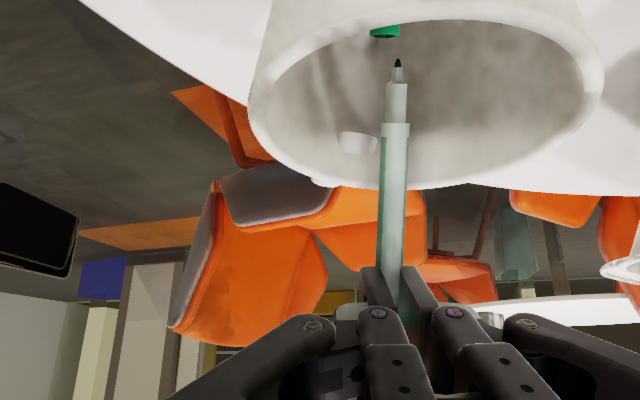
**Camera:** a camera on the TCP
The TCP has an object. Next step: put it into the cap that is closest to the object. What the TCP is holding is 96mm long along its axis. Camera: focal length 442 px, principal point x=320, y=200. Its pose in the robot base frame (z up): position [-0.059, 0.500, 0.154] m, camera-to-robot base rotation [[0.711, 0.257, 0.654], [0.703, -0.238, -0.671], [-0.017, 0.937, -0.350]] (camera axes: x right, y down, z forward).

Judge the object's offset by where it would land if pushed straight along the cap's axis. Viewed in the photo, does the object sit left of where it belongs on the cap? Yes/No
No
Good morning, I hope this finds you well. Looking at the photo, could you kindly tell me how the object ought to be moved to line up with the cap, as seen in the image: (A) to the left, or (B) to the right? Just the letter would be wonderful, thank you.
A
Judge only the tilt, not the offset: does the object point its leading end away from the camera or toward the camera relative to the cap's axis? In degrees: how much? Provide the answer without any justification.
Toward, 1 degree
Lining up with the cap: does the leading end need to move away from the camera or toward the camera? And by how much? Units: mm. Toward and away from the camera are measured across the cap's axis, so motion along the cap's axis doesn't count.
Away, 2 mm
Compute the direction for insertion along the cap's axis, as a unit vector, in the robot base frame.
[-0.37, 0.39, -0.84]
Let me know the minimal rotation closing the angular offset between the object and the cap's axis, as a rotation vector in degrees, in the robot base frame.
[0, -1, -1]
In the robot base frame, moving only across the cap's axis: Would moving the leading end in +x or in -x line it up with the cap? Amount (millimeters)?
-x, 2 mm
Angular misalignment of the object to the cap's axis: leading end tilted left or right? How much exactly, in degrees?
Left, 1 degree
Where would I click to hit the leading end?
x=398, y=58
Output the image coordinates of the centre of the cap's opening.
x=384, y=36
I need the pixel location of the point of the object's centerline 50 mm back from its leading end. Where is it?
x=391, y=202
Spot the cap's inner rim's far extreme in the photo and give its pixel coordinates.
x=384, y=37
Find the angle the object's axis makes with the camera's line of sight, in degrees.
85 degrees
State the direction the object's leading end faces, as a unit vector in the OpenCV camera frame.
[0.01, -0.98, -0.21]
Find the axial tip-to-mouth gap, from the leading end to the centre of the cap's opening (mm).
7 mm
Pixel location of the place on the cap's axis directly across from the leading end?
x=383, y=58
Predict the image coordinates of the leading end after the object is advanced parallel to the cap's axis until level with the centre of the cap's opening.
x=399, y=35
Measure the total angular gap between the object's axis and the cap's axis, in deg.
1 degree
